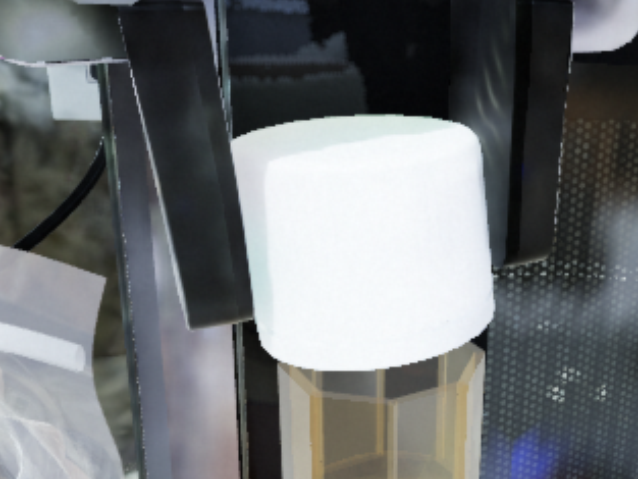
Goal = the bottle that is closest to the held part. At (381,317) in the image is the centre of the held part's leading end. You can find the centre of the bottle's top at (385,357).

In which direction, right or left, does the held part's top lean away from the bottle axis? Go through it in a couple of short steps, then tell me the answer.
Bottom at (381,317)
20 mm back along its center line: (364,171)
If it were straight, that would be at (382,171)
The difference has a component of 17.3 px left
At about 8.4 px/mm, that's 17.3 / 8.4 = 2.1 mm
Its top leans asin(2.1 / 20) = 6° that way, so its bottom points right
So: Left

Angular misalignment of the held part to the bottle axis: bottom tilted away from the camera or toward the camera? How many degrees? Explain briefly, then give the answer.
If it were straight, the held part would be seen about 67° from end-on
It's seen about 67° from end-on
Its top leans 67 - 67 = 0°
So: 0°

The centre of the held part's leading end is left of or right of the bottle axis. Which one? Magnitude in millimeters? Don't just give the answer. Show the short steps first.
Bottom at (381,317), bottle at (385,357)
Gap along the axis ≈ 3.9 mm
Pushed straight on, it lands at (381,344)
Its miss has a component of 4.3 px left
Scale that way ≈ 7.87 px/mm
Offset = 4.3 / 7.87 = 0.5 mm
So: 0.5 mm left

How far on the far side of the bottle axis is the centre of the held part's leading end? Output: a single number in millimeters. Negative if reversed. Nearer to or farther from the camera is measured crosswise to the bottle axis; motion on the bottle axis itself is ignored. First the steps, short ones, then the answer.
Bottom at (381,317), bottle at (385,357)
Gap along the axis ≈ 3.9 mm
Pushed straight on, it lands at (381,344)
Its miss has a component of 12.7 px away from the camera
Scale that way ≈ 3.21 px/mm
Offset = 12.7 / 3.21 = 4.0 mm
So: 4.0

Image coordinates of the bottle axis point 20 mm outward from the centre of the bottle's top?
(386,209)

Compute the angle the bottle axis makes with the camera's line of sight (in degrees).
64

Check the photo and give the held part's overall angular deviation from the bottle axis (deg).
6
